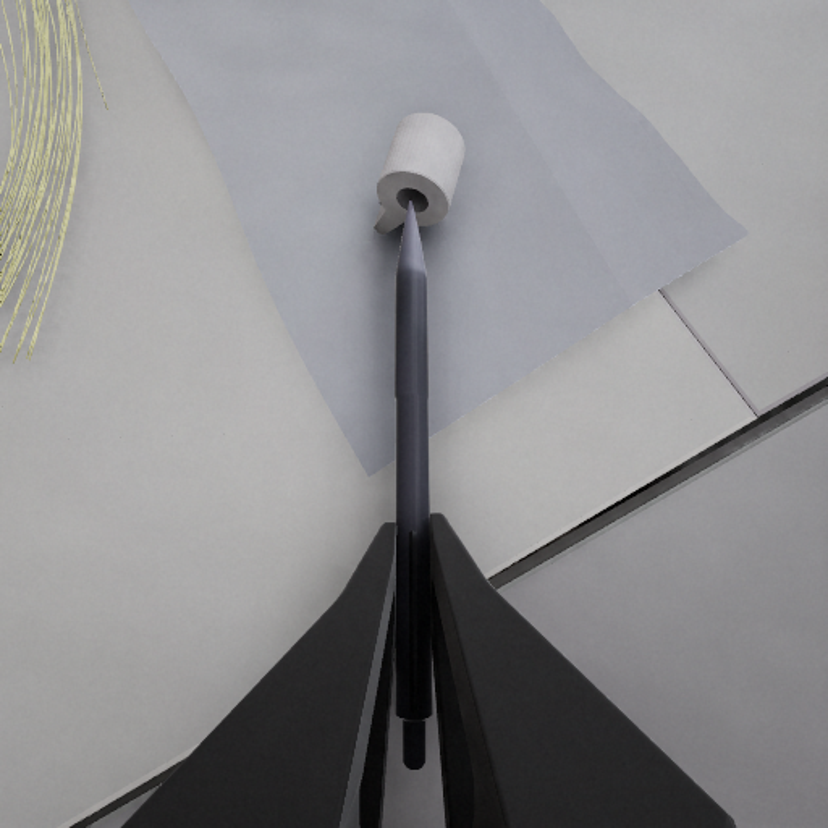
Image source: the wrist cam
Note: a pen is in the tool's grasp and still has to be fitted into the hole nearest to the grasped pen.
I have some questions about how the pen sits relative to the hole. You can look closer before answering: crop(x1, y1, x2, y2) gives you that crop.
crop(320, 150, 490, 320)
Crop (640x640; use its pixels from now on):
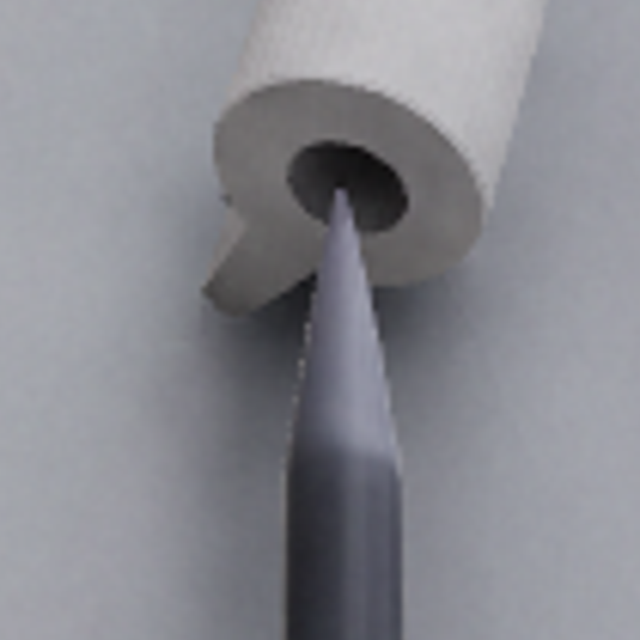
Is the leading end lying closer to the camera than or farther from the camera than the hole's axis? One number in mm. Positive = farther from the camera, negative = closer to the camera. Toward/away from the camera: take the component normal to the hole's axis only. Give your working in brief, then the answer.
Leading end at (340, 191), hole at (347, 189)
Gap along the axis ≈ 1.9 mm
Pushed straight in, it lands at (346, 171)
Its miss has a component of 16.8 px closer to the camera
Scale that way ≈ 8.69 px/mm
Offset = 16.8 / 8.69 = 1.9 mm
Answer: -1.9
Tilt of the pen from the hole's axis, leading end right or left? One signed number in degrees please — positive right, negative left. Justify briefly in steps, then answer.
Leading end at (340, 191)
30 mm back along its center line: (343, 537)
If it were straight, that would be at (236, 525)
The difference has a component of 105.4 px right
At about 13.78 px/mm, that's 105.4 / 13.78 = 7.6 mm
Its tail end leans asin(7.6 / 30) = 15° that way, so its leading end points left
Answer: -15
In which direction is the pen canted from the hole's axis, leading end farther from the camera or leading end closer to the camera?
Farther
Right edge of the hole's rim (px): (407, 212)
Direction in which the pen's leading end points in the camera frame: [-0.01, -0.96, 0.27]
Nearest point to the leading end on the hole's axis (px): (341, 209)
